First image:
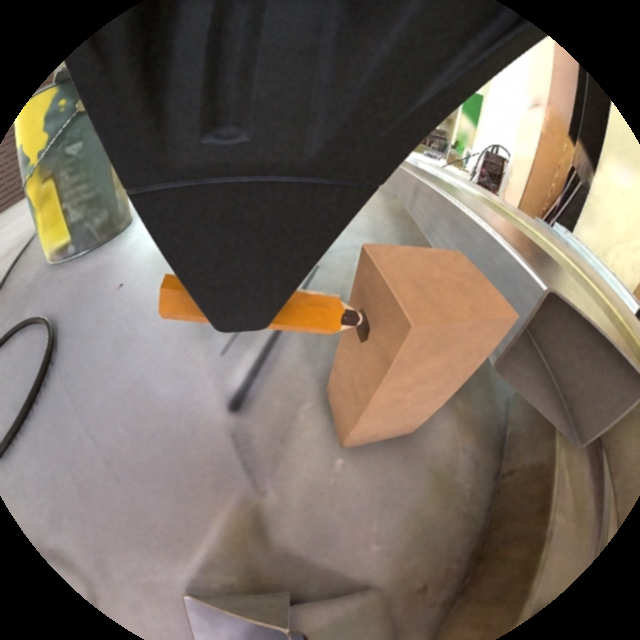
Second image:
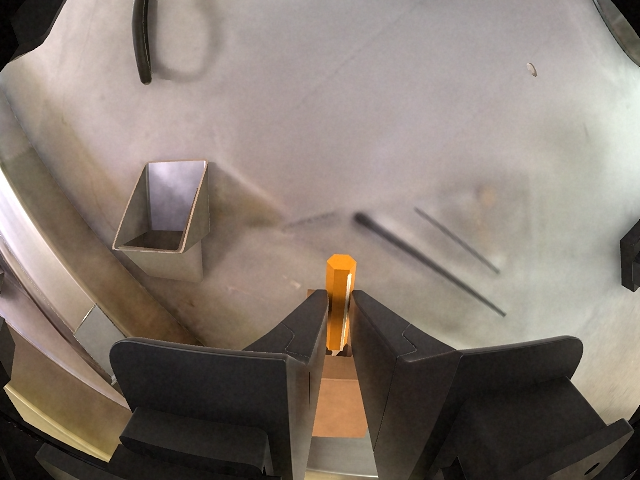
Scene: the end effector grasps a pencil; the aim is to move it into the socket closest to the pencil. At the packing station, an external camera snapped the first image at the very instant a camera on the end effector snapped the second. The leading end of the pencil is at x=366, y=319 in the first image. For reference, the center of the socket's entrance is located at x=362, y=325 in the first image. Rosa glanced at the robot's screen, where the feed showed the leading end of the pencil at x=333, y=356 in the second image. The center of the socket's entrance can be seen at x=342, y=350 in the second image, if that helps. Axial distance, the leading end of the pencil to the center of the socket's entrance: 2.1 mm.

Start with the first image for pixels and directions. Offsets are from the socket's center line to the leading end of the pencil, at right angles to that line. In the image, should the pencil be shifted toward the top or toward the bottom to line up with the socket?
Toward the bottom
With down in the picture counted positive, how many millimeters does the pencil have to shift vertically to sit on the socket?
1.7 mm
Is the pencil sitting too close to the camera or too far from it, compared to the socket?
Too close
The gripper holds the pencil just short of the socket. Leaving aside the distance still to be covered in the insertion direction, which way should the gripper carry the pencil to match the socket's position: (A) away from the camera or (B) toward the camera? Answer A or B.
A
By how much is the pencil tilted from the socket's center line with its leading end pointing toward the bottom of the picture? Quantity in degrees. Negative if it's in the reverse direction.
+8
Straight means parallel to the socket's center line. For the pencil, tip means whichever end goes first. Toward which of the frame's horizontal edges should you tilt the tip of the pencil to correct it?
Toward the top edge
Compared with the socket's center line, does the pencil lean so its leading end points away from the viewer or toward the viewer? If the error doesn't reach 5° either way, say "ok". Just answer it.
away
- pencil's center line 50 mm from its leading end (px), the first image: x=171, y=297
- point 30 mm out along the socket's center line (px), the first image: x=264, y=332
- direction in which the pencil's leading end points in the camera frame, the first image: [0.90, 0.10, 0.42]
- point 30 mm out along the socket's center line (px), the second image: x=350, y=294
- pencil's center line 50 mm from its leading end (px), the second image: x=341, y=266
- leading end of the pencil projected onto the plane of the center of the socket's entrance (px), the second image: x=333, y=359
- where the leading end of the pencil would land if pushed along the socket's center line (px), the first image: x=373, y=319
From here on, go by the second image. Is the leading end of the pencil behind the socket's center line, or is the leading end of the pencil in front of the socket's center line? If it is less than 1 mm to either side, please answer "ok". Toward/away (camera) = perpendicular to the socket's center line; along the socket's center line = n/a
in front
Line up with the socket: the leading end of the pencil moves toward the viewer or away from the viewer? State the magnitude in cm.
away, 0.82 cm
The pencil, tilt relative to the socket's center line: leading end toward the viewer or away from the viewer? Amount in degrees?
away, 16°
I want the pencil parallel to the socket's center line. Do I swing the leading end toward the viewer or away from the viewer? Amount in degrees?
toward, 16°
